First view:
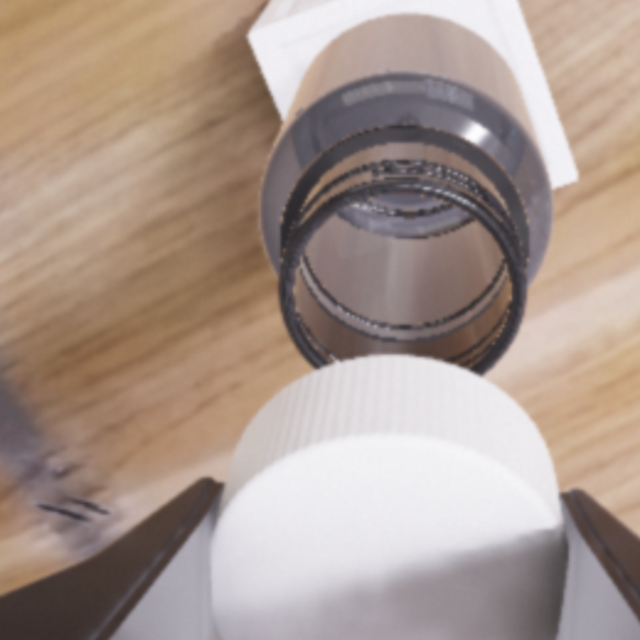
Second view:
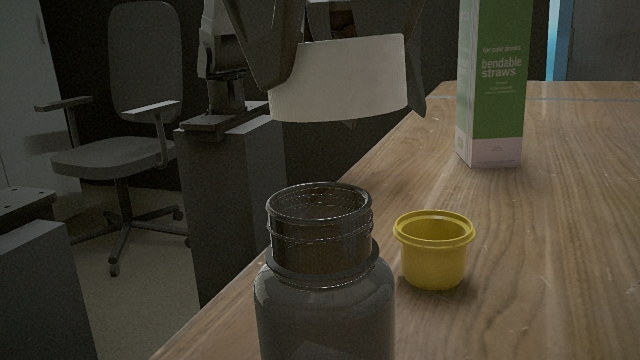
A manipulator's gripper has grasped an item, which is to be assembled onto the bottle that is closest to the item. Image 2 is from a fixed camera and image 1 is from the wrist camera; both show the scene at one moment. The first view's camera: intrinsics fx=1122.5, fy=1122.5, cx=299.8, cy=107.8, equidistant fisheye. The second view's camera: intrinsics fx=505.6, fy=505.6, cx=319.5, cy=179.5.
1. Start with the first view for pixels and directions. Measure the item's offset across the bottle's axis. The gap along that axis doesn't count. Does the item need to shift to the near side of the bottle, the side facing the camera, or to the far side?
near
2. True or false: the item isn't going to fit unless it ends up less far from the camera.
True
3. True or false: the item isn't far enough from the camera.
False
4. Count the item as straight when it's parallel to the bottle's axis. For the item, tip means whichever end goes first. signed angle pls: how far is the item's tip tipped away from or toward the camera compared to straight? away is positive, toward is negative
+4°
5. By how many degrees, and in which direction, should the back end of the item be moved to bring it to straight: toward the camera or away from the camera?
4°, away from the camera
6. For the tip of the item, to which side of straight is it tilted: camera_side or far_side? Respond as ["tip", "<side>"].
["tip", "far_side"]
